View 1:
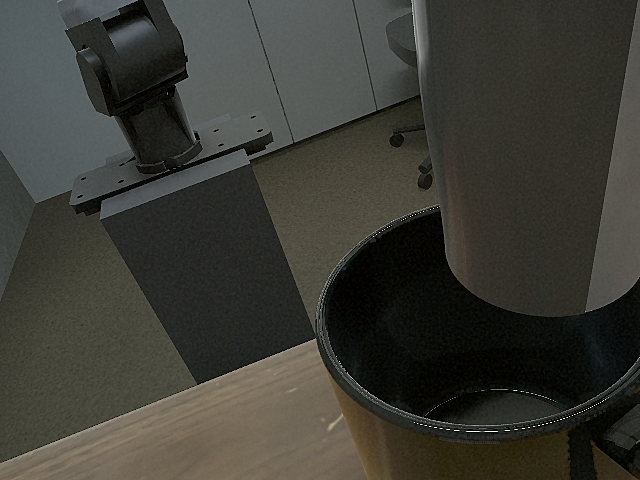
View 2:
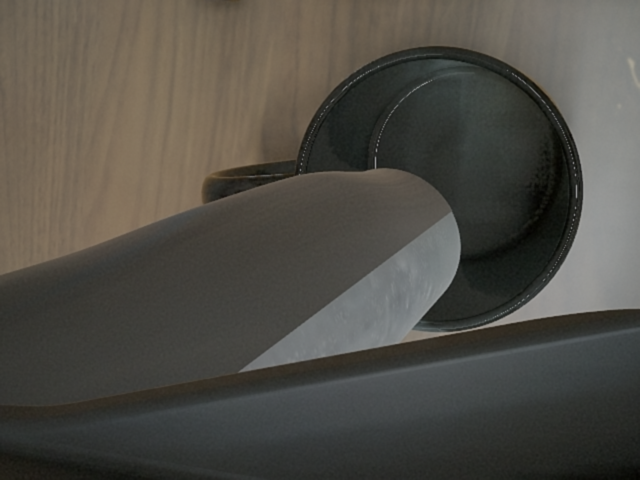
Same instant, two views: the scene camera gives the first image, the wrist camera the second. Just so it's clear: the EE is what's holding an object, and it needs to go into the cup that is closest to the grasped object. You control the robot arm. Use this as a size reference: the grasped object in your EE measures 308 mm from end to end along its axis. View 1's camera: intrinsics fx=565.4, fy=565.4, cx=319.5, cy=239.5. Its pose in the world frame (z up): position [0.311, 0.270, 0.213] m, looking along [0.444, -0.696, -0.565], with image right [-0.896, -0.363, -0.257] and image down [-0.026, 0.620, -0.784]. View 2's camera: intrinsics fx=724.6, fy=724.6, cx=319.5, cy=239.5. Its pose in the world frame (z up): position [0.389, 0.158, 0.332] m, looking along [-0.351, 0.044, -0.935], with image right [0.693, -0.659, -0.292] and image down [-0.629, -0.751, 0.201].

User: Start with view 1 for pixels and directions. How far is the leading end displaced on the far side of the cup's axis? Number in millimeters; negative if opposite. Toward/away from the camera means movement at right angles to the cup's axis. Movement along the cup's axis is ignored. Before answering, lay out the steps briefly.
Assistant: Leading end at [539, 248], cup at [475, 289]
Gap along the axis ≈ 13.2 mm
Pushed straight in, it lands at [541, 287]
Its miss has a component of 2.1 px closer to the camera
Scale that way ≈ 2.56 px/mm
Offset = 2.1 / 2.56 = 0.8 mm
=> -0.8
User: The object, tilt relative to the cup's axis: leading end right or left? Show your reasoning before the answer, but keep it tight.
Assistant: Leading end at [539, 248]
50 mm back along its center line: [553, 58]
If it were straight, that would be at [530, 53]
The difference has a component of 21.9 px right
At about 5.57 px/mm, that's 21.9 / 5.57 = 3.9 mm
Its tail end leans asin(3.9 / 50) = 4° that way, so its leading end points left
=> left
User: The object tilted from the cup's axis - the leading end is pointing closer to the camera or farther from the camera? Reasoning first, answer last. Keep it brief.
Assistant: If it were straight, the object would be seen about 51° from end-on
It's seen about 47° from end-on
Its tail end leans 51 - 47 = 4° closer to the camera, so its leading end points farther from the camera
=> farther
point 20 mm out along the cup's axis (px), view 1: [467, 231]
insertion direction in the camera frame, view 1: [0.26, 0.78, 0.56]
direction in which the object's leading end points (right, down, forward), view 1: [0.20, 0.74, 0.65]
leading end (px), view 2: [387, 241]
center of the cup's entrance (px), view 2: [429, 195]
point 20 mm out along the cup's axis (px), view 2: [419, 205]
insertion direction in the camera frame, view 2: [0.29, -0.20, 0.94]
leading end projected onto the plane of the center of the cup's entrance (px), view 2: [396, 233]
